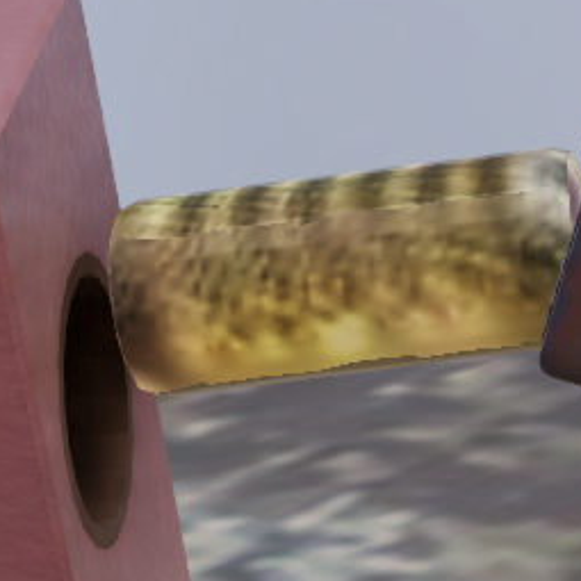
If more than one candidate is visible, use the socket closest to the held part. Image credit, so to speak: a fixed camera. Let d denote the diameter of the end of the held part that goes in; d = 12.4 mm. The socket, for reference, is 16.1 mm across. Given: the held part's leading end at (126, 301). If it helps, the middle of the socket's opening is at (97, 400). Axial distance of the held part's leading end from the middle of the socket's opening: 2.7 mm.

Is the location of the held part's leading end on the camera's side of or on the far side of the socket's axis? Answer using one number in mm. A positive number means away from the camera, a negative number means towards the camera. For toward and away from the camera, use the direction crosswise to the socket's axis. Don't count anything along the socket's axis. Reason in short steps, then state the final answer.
Leading end at (126, 301), socket at (97, 400)
Gap along the axis ≈ 2.7 mm
Pushed straight in, it lands at (83, 304)
Its miss has a component of 7.7 px towards the camera
Scale that way ≈ 3.97 px/mm
Offset = 7.7 / 3.97 = 1.9 mm
Answer: -1.9

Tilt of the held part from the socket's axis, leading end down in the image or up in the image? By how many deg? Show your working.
Leading end at (126, 301)
20 mm back along its center line: (439, 261)
If it were straight, that would be at (441, 281)
The difference has a component of 20.1 px up in the image
At about 16.15 px/mm, that's 20.1 / 16.15 = 1.2 mm
Its tail end leans asin(1.2 / 20) = 3° that way, so its leading end points down in the image
Answer: 3° down

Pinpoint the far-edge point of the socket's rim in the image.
(128, 397)

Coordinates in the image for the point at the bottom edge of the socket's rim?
(104, 530)

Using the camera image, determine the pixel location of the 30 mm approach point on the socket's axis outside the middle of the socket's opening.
(567, 372)

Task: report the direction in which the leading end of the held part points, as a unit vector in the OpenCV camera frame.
[-0.98, 0.13, 0.12]

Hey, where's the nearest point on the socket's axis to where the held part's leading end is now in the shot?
(139, 398)

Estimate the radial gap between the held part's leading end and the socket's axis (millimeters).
6.4
